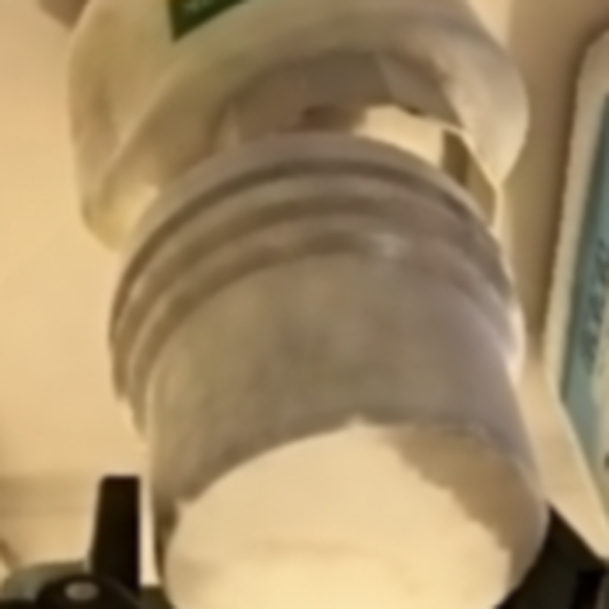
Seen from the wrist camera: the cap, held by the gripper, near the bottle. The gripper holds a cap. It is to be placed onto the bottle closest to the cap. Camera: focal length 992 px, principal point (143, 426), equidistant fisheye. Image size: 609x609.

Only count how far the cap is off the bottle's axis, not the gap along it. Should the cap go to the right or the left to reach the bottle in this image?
The right
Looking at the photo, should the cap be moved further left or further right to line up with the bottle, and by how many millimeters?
Further right, 12.6 mm
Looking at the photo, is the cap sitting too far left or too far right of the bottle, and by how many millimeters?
Too far left, 12.6 mm
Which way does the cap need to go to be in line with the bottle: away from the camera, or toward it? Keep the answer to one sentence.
It needs to go away from the camera.
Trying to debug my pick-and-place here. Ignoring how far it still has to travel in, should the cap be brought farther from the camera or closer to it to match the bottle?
Farther
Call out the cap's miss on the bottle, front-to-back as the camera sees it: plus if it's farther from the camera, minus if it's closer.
-6.3 mm
